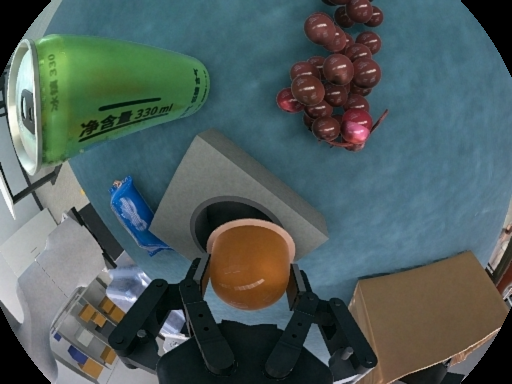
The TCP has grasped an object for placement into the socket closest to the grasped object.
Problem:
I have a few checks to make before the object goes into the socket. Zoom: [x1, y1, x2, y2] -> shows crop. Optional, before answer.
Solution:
[160, 140, 350, 330]
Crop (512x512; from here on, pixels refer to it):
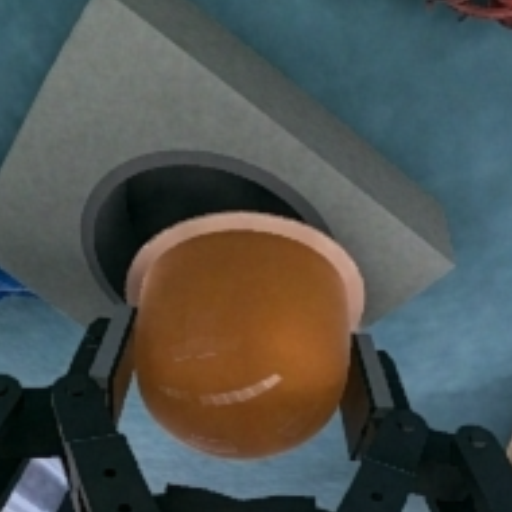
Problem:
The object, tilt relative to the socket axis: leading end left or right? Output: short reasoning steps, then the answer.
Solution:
Leading end at [244, 304]
50 mm back along its center line: [237, 434]
If it were straight, that would be at [210, 429]
The difference has a component of 27.2 px right
At about 3.65 px/mm, that's 27.2 / 3.65 = 7.5 mm
Its rear end leans asin(7.5 / 50) = 9° that way, so its leading end points left
Answer: Left
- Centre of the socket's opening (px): [204, 269]
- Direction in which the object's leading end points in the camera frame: [0.02, -0.49, 0.87]
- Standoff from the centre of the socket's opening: 9.9 mm
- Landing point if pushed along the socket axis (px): [249, 285]
